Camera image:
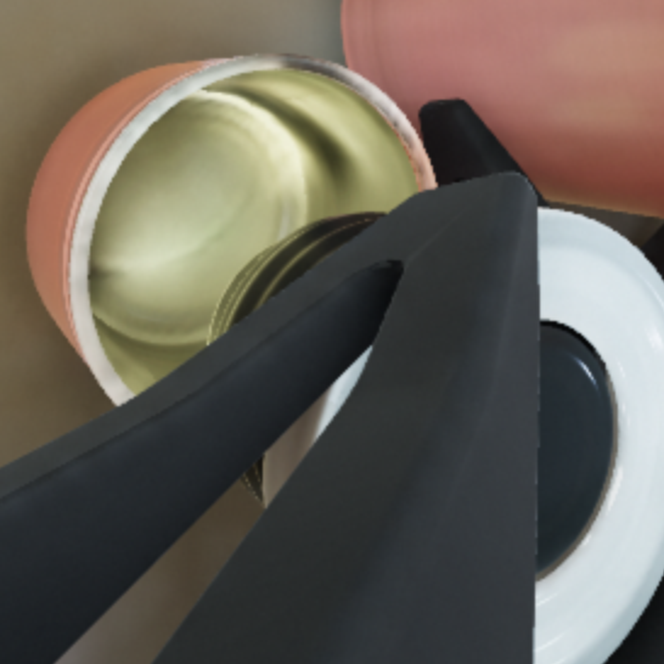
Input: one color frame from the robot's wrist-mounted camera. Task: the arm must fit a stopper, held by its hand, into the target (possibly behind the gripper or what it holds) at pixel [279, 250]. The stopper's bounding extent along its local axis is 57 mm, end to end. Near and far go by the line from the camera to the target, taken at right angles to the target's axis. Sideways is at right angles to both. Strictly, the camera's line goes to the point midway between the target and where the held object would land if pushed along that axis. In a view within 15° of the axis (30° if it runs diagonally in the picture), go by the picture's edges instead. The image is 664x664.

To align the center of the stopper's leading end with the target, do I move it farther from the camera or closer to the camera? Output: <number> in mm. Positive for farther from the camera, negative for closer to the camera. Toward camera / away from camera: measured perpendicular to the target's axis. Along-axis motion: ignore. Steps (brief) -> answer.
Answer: Leading end at [304, 334], target at [279, 250]
Gap along the axis ≈ 4.7 mm
Pushed straight in, it lands at [292, 327]
Its miss has a component of 45.1 px farther from the camera
Scale that way ≈ 5.46 px/mm
Offset = 45.1 / 5.46 = 8.3 mm
Answer: -8.3
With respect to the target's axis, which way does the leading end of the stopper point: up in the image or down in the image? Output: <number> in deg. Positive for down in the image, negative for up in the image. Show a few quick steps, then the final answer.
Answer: Leading end at [304, 334]
50 mm back along its center line: [500, 438]
If it were straight, that would be at [502, 446]
The difference has a component of 6.0 px up in the image
At about 9.71 px/mm, that's 6.0 / 9.71 = 0.6 mm
Its tail end leans asin(0.6 / 50) = 1° that way, so its leading end points down in the image
Answer: 1
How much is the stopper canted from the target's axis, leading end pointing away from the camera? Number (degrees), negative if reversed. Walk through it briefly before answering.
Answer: If it were straight, the stopper would be seen about 30° from end-on
It's seen about 29° from end-on
Its tail end leans 30 - 29 = 1° closer to the camera, so its leading end points farther from the camera
Answer: 1
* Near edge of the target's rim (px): [117, 167]
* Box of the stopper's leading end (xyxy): [205, 231, 391, 441]
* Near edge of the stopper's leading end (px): [219, 295]
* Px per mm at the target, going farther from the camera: 5.6
